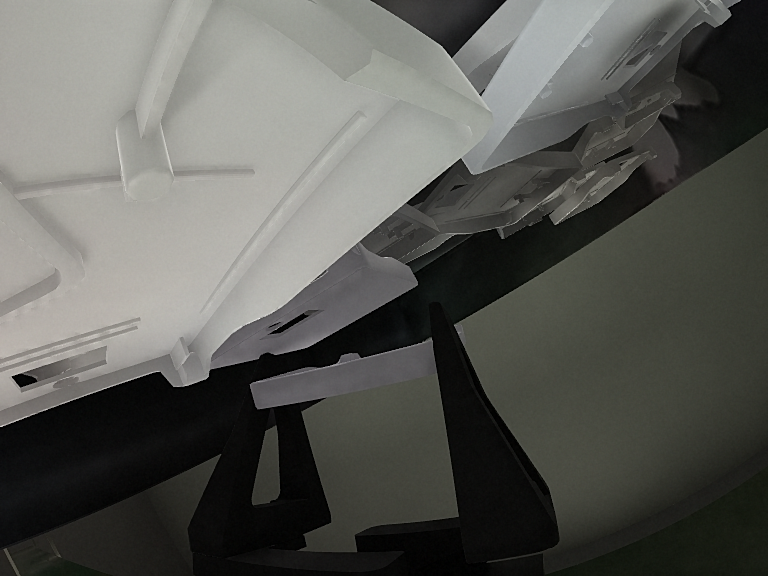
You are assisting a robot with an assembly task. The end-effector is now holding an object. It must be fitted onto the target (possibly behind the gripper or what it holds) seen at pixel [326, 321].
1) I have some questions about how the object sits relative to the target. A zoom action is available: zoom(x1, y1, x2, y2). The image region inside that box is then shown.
zoom(100, 170, 490, 560)
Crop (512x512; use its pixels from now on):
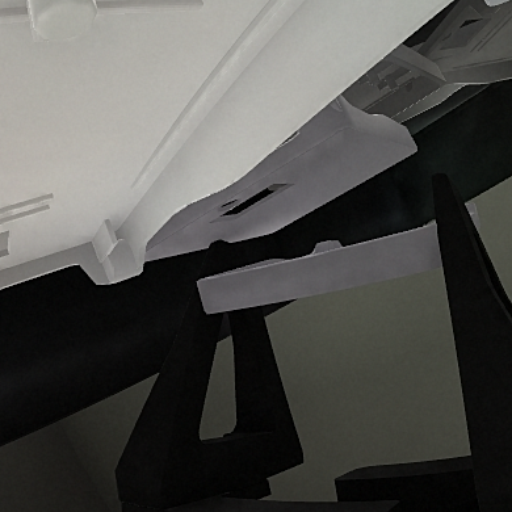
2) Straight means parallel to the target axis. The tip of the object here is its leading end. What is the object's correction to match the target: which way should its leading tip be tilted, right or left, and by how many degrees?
Left, 13 degrees
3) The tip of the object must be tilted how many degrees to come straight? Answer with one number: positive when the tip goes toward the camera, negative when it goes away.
-4°
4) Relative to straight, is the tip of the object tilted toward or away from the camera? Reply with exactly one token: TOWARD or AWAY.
TOWARD
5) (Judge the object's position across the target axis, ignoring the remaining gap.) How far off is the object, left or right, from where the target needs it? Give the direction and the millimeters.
11 mm right
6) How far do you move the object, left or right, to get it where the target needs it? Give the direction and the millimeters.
11 mm left
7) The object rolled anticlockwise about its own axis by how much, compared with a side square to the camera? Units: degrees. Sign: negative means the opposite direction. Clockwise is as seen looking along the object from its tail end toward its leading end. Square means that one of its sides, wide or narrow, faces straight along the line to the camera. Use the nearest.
21
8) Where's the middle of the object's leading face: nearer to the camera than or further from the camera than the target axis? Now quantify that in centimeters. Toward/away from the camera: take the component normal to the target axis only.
Can't tell exactly from this view: somewhere between 0.6 cm further and 1.7 cm further. I'd look again from closer, or from another side.
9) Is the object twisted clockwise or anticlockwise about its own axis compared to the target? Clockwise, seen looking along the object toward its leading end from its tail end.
Anticlockwise
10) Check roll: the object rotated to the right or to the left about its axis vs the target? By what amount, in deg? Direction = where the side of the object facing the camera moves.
Left, 3 degrees
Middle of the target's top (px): [296, 198]
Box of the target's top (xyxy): [118, 125, 421, 268]
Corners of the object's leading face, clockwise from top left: [190, 280], [320, 242], [475, 201], [433, 222]
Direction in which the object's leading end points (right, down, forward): [-0.26, -0.96, 0.12]
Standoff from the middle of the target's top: 1.7 cm
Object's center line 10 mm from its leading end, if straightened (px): [372, 263]
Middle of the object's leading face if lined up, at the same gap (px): [323, 252]
